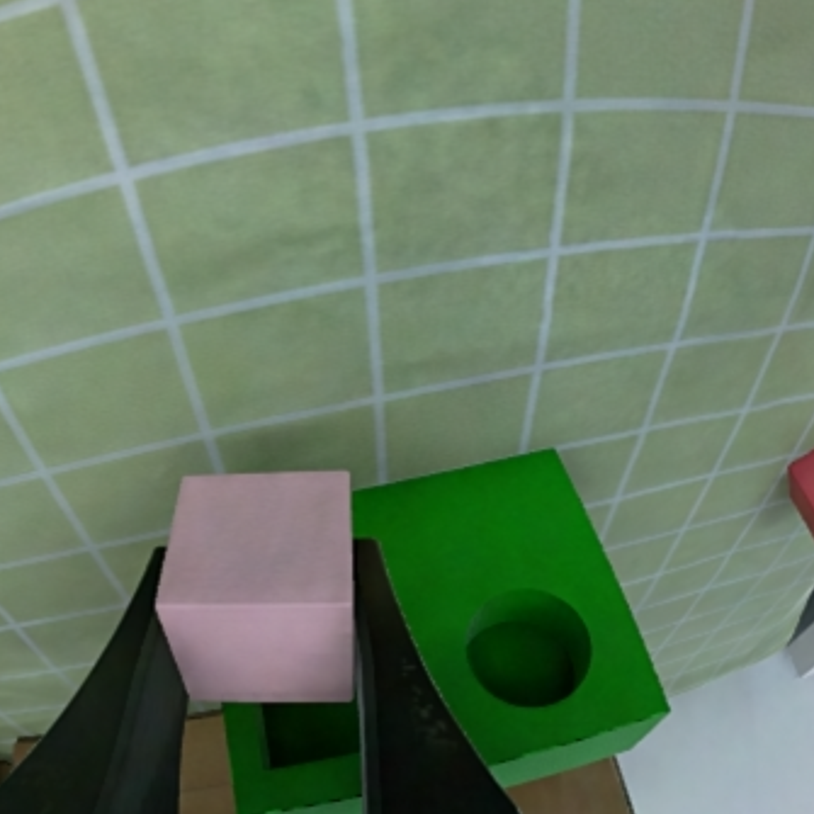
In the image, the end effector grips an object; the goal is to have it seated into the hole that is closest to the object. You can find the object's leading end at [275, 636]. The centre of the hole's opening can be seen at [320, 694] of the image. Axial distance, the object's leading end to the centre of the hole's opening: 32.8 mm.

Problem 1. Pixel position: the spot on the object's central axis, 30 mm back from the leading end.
[261, 548]
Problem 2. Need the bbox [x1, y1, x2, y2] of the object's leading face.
[190, 575, 353, 702]
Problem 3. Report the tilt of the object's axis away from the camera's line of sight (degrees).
35°
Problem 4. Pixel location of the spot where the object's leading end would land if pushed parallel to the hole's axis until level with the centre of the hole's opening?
[292, 687]
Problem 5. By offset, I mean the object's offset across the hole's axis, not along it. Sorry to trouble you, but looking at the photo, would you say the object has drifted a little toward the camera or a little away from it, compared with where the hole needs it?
away
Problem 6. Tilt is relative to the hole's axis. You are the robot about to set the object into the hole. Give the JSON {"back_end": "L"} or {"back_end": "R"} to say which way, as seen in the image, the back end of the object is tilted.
{"back_end": "R"}
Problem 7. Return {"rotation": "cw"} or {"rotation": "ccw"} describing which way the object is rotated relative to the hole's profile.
{"rotation": "cw"}
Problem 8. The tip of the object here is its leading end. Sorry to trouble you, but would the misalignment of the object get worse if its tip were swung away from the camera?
No
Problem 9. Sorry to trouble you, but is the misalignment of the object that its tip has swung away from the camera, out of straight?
No
